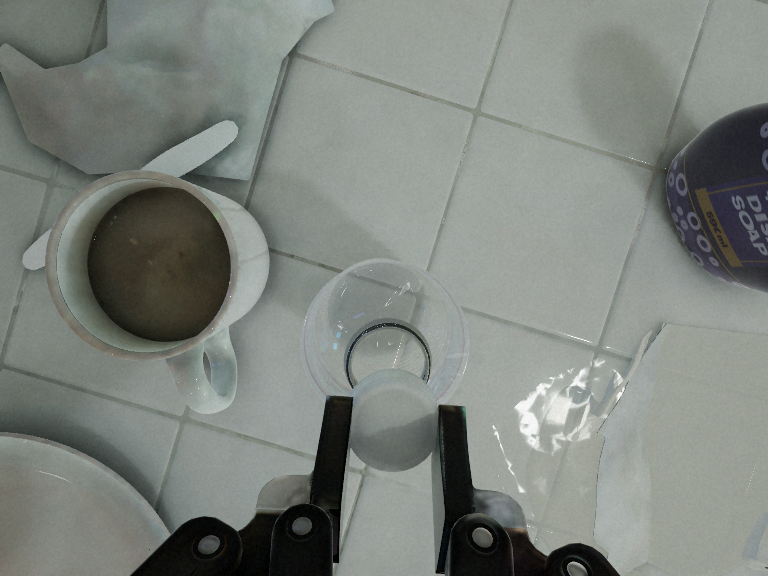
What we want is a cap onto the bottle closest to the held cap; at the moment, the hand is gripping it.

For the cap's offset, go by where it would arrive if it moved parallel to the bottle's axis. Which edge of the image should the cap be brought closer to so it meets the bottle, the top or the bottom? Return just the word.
top
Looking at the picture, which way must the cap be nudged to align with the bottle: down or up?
Up
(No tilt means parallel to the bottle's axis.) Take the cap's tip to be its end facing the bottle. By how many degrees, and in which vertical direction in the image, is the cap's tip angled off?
3° up
